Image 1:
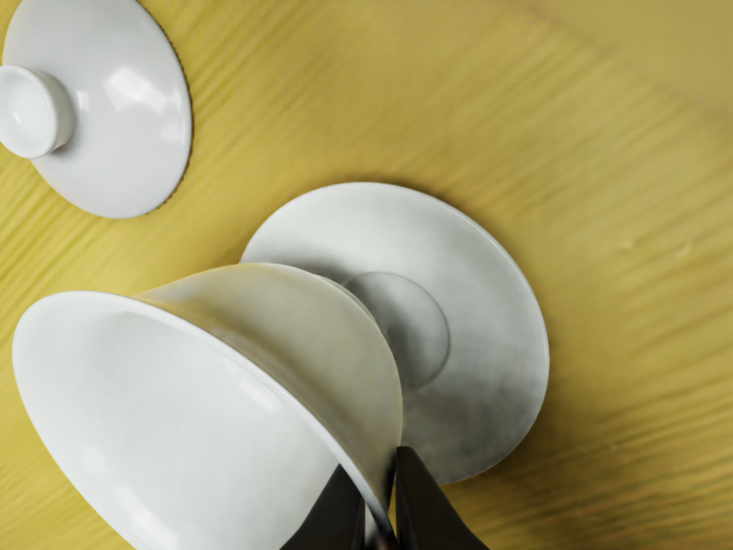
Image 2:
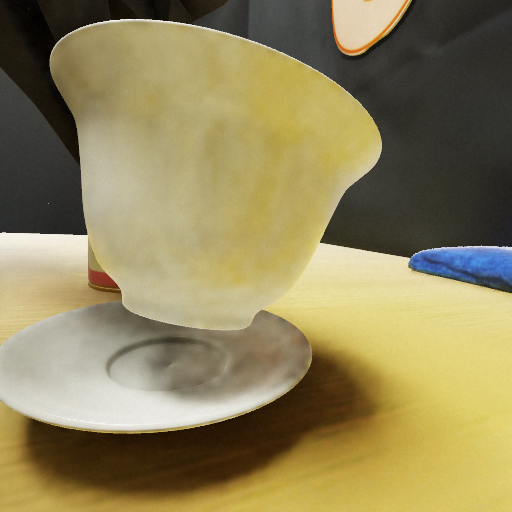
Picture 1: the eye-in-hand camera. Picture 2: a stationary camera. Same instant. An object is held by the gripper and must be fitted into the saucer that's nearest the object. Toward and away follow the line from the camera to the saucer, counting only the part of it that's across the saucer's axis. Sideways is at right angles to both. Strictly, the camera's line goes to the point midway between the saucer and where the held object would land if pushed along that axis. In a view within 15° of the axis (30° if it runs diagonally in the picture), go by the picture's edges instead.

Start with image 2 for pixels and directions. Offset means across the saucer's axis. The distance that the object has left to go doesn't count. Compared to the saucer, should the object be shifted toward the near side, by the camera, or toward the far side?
Toward the far side, 12.4 mm.
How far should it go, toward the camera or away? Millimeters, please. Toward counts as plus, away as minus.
-12.4 mm
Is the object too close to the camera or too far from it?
Too close
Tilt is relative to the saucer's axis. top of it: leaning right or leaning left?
right
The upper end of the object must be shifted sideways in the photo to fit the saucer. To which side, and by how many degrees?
Left, 10°
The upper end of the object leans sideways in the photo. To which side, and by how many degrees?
Right, 10°
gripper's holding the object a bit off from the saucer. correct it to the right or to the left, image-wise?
to the left
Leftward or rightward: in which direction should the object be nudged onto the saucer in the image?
Leftward
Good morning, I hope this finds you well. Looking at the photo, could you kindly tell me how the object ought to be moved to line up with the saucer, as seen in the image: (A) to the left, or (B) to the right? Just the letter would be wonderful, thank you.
A
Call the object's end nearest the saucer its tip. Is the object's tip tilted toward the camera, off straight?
Yes.
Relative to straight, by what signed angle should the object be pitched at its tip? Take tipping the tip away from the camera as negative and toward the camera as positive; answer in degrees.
-7°
